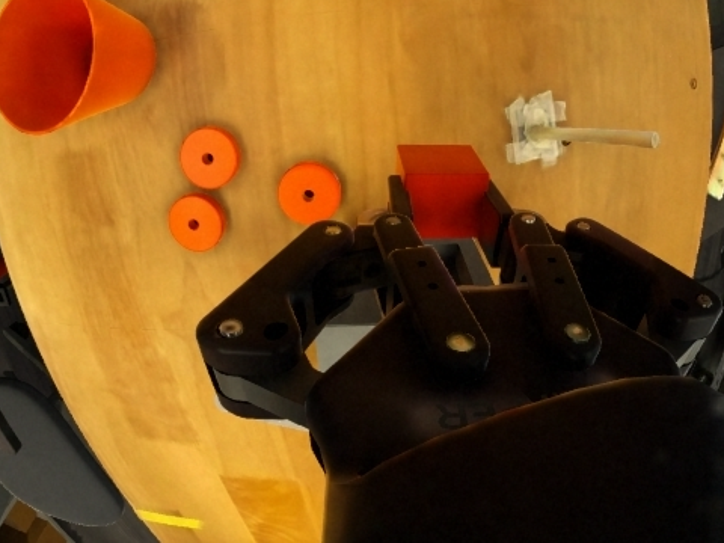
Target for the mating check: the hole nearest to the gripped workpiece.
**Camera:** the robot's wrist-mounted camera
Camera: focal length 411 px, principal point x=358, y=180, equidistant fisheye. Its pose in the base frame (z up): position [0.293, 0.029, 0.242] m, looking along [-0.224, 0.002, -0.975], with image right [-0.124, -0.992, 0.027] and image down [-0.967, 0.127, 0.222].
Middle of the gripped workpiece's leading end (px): x=436, y=218
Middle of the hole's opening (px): x=431, y=264
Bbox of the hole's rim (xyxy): [391, 243, 475, 289]
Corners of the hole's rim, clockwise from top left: x=391, y=246, x=457, y=243, x=475, y=285, x=399, y=289
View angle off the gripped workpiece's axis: 60.5°
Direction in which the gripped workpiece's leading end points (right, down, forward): [0.01, 0.91, 0.42]
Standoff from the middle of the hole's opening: 32 mm
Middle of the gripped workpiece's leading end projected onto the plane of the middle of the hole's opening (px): x=429, y=277
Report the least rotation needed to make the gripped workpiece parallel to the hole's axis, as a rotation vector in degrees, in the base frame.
[0, 0, 0]
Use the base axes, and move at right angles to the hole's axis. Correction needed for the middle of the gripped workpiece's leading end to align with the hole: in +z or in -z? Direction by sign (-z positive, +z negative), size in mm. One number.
10
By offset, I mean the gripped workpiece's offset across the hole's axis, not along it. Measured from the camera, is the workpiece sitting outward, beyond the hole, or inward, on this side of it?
Inward
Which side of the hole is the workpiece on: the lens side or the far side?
the lens side
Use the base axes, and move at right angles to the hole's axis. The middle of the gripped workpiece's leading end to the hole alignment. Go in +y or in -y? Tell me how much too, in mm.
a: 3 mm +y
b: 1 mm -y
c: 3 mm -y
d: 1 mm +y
c
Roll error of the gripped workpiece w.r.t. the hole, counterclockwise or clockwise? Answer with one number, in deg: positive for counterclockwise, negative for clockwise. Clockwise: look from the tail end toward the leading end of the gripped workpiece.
-2.5
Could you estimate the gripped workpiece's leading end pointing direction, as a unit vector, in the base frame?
[-0.97, 0.11, -0.20]
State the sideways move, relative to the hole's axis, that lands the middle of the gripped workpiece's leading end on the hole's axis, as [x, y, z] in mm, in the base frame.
[1.8, -2.6, -9.7]
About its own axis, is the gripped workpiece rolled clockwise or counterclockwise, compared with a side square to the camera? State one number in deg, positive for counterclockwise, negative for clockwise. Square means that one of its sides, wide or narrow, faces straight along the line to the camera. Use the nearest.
11.7
